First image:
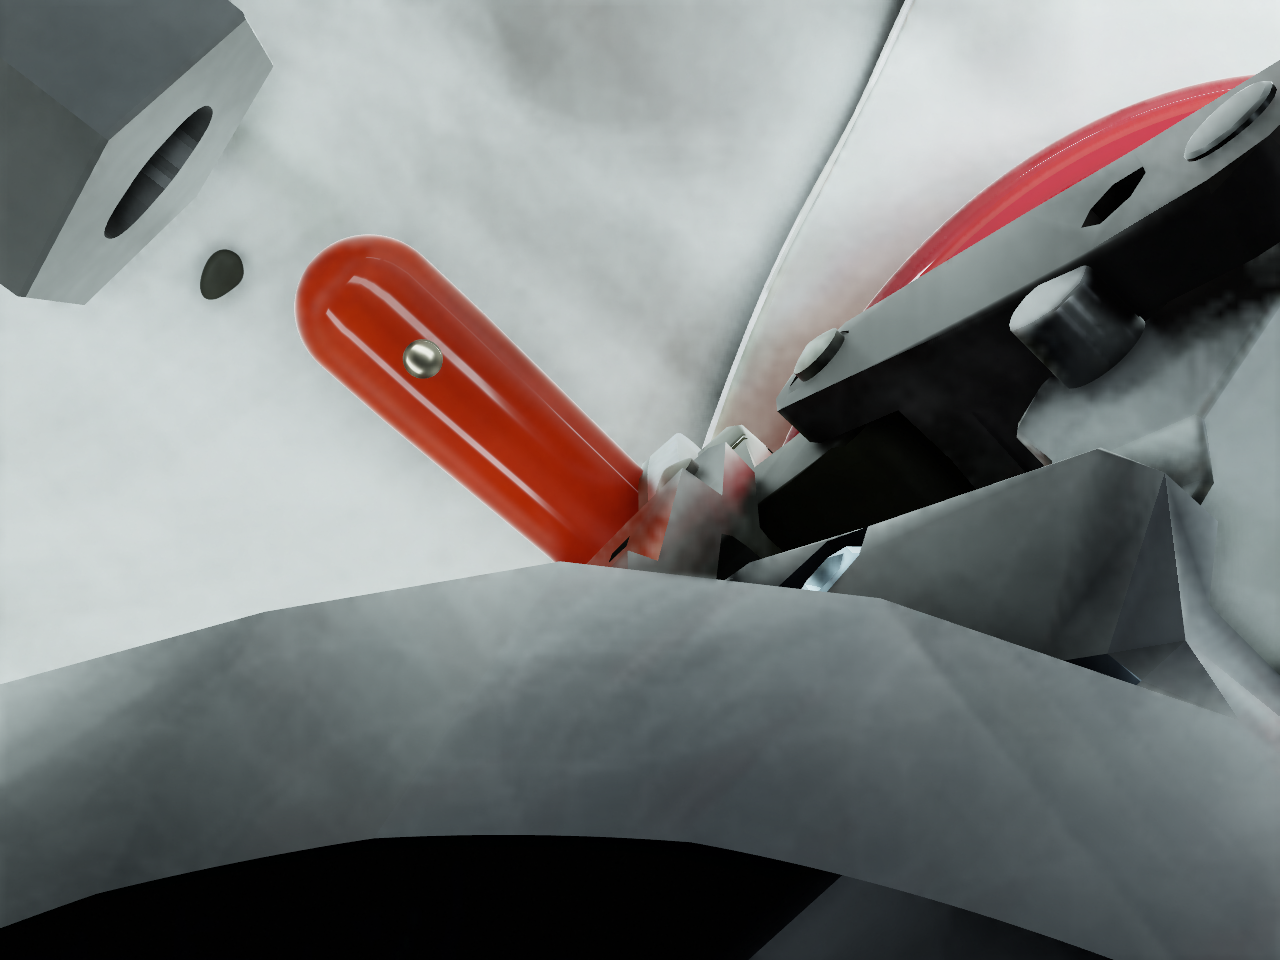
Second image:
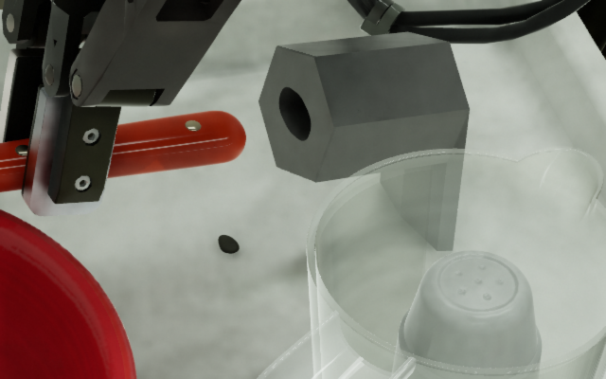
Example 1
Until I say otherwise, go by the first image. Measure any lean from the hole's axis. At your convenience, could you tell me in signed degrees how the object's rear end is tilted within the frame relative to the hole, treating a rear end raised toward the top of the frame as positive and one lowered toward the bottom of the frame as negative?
-4°

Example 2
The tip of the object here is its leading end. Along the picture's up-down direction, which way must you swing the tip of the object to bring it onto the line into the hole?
Downward

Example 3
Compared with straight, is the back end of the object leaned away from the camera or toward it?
Away from the camera

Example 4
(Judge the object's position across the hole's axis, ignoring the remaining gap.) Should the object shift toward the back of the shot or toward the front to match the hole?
Toward the front

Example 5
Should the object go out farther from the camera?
No

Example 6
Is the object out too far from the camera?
Yes

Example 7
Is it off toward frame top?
Yes
